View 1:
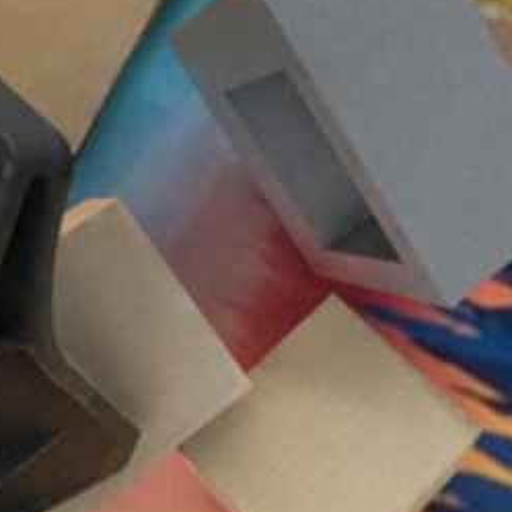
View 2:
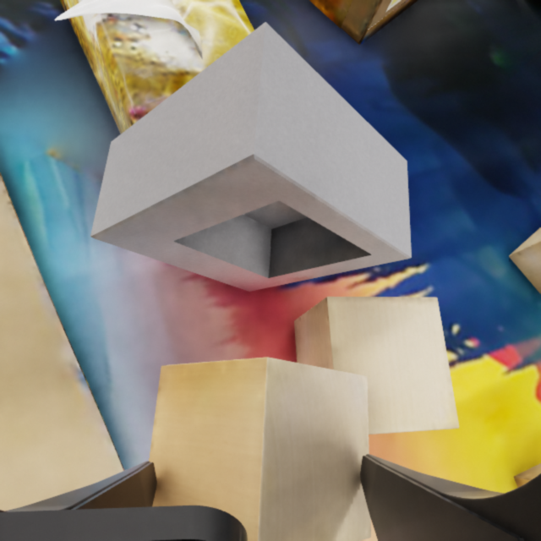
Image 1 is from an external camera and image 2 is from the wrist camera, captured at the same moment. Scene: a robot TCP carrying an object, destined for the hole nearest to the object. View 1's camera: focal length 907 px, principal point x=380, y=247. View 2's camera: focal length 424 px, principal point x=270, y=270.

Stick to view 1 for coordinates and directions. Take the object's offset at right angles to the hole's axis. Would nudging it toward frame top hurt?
No

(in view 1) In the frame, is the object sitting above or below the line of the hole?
Below

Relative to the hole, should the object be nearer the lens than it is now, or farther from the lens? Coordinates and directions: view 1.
Nearer

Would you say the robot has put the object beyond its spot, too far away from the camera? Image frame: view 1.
Yes

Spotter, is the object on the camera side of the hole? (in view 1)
No
